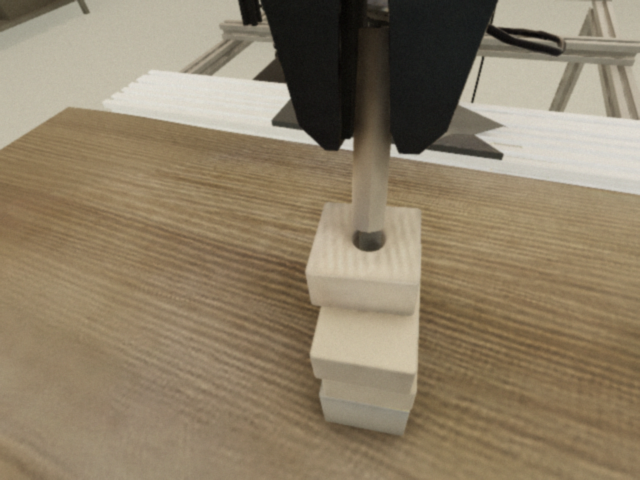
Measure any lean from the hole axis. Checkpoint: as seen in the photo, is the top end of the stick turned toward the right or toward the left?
right
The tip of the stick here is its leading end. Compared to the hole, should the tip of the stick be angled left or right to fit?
Right.
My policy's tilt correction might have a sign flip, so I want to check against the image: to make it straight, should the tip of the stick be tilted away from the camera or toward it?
The tip should be tilted away from the camera.
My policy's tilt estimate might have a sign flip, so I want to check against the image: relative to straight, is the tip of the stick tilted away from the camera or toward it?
The tip is tilted toward the camera.
